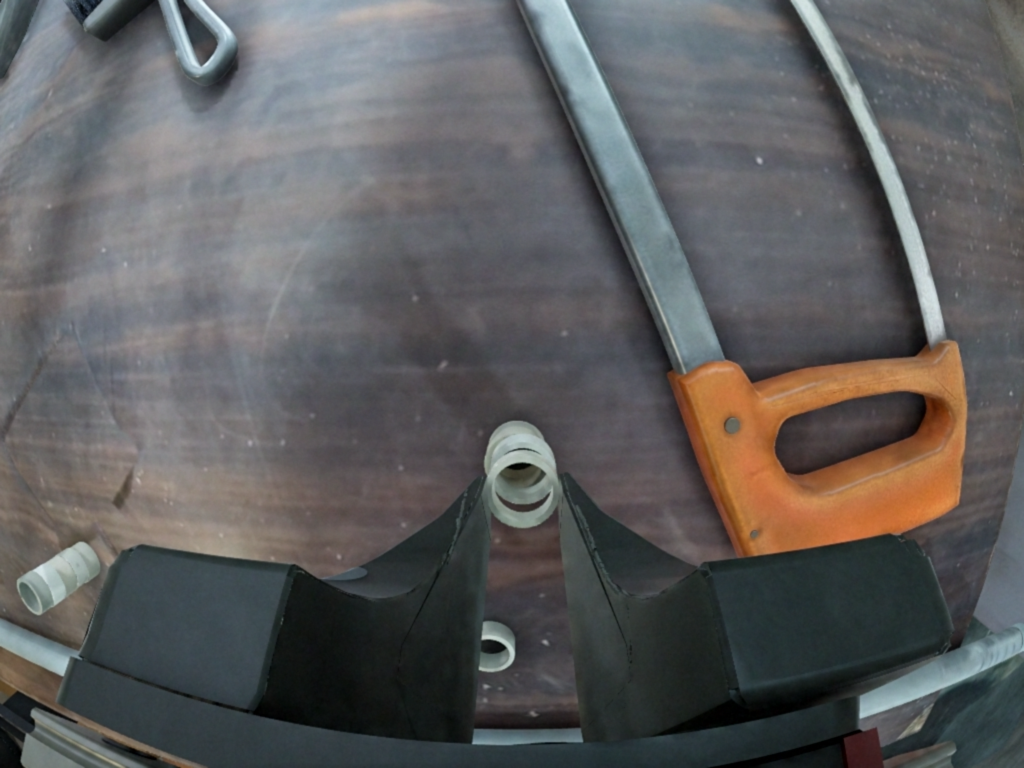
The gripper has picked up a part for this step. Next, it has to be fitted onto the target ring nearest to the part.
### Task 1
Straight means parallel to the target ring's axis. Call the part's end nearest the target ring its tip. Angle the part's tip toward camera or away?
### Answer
toward
